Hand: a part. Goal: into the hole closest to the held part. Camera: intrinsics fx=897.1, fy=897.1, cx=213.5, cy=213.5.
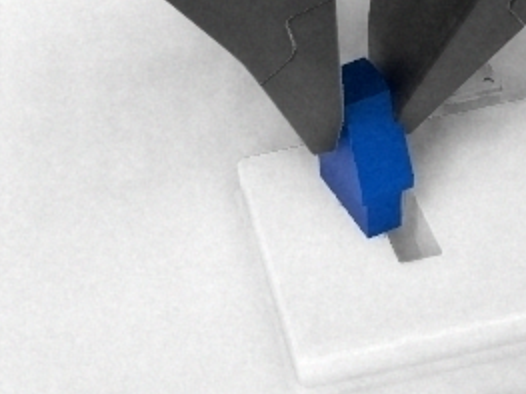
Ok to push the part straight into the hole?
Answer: No. Roll the part 12° clockwise, as seen from its tail end. Shift the part 7.5 mm right and 3.8 mm closer to the camera. Then slide it straight in.

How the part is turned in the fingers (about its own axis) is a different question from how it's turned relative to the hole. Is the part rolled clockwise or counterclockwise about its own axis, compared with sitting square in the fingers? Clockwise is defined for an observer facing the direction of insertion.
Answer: Counterclockwise

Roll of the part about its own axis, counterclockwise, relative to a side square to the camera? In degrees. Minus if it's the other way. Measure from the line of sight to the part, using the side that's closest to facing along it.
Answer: 26
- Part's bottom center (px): x=359, y=199
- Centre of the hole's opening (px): x=402, y=217
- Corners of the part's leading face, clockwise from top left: x=319, y=175, x=351, y=163, x=401, y=225, x=367, y=239
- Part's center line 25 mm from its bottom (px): x=354, y=86
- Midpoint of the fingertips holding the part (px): x=349, y=130
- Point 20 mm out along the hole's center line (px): x=405, y=128
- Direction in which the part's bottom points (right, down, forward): [0.14, 0.70, 0.70]
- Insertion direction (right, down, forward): [0.12, 0.70, 0.70]

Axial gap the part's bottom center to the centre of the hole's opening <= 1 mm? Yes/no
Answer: Yes
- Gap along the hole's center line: 0.5 mm
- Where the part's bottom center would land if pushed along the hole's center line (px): x=359, y=201
